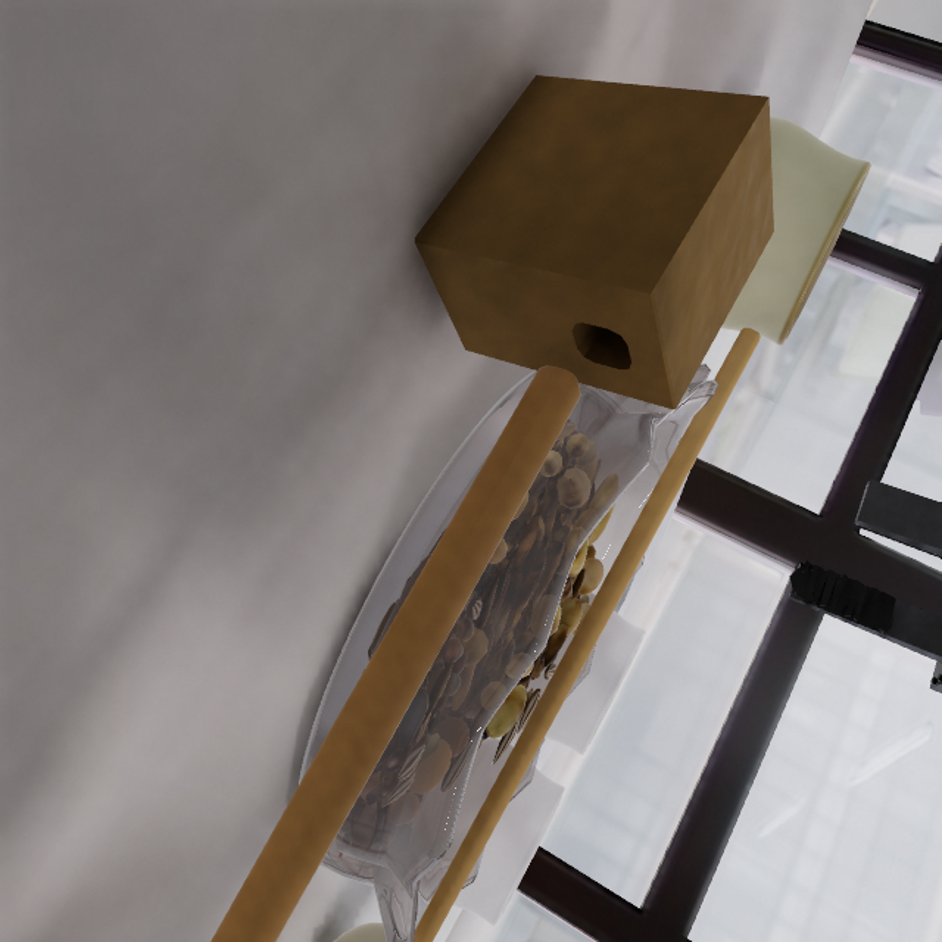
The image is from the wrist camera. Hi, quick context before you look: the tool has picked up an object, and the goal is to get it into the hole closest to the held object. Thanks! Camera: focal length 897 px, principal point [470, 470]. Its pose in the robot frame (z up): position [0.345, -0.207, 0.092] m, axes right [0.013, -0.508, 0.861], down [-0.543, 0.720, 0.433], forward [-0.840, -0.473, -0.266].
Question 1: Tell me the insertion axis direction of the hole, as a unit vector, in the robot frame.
[0.15, -0.99, 0.00]
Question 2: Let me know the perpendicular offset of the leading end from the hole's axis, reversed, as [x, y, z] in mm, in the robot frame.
[-2.4, -0.4, 2.2]
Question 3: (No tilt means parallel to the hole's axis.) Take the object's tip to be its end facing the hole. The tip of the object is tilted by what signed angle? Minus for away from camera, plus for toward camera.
+2°
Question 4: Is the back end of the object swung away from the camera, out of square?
Yes
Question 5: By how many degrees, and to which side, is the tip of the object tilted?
2° to the left
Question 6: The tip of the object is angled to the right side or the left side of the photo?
It is angled to the left side.
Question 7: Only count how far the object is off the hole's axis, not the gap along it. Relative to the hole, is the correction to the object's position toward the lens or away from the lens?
Away from the lens
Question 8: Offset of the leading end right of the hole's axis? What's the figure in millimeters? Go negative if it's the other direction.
-2.7
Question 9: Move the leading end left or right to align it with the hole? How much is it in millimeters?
Right, 2.7 mm
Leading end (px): [562, 377]
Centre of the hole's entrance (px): [601, 346]
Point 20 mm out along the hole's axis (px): [543, 441]
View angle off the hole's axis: 59 deg
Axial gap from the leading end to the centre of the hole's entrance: 9.6 mm
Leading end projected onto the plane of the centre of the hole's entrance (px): [590, 332]
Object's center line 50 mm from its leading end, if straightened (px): [394, 649]
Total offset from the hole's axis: 3.3 mm
